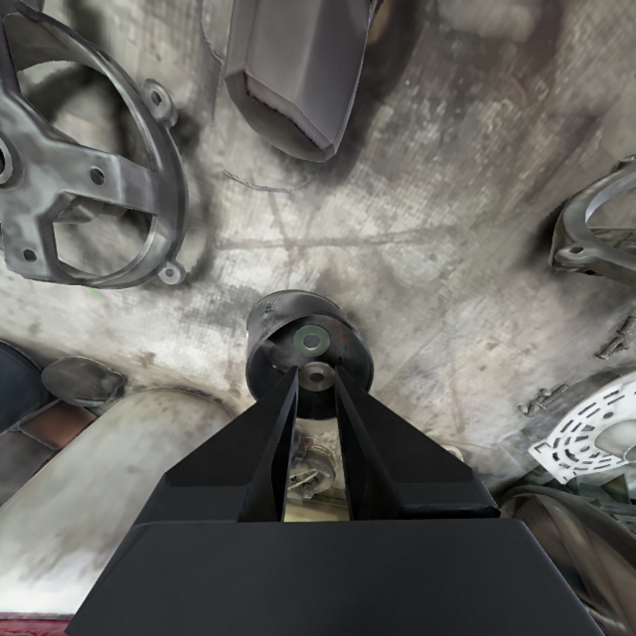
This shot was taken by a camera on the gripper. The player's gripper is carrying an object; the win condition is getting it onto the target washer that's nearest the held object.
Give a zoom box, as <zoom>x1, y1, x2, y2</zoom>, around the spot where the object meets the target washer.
<zoom>260, 310, 380, 430</zoom>
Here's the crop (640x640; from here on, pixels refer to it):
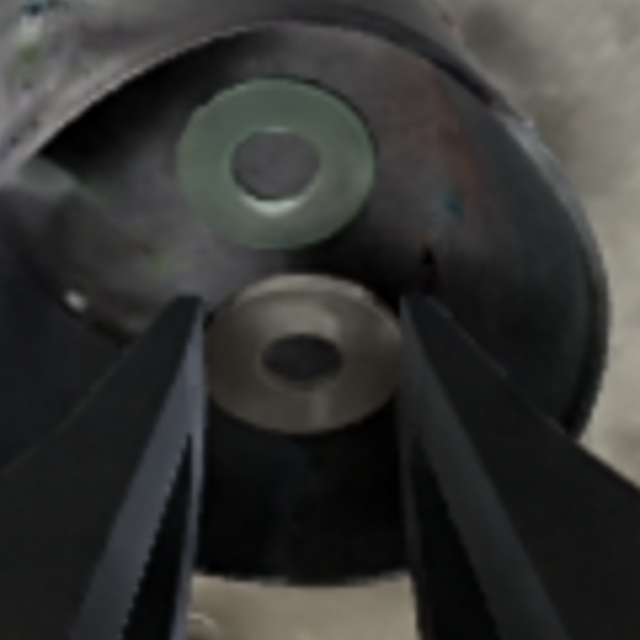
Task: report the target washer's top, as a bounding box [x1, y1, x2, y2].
[176, 79, 378, 250]
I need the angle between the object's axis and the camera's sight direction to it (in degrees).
48
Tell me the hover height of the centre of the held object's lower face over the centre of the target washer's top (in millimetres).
23.5
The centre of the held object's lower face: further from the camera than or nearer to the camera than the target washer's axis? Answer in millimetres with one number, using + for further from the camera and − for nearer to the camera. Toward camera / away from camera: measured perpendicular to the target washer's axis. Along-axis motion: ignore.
9.6
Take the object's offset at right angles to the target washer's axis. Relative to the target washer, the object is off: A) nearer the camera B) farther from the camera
B
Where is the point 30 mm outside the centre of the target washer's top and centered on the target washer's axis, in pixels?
(279, 323)
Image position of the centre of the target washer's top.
(277, 168)
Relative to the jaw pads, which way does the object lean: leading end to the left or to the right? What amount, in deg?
Unclear from this view: probably between 45° left and 25° right. A closer look or another angle would help.
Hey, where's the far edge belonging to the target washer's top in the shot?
(280, 250)
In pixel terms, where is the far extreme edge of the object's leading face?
(302, 419)
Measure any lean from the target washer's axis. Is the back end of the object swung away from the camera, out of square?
Yes
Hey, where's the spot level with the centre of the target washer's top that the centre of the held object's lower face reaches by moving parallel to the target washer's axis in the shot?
(296, 228)
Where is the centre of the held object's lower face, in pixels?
(301, 350)
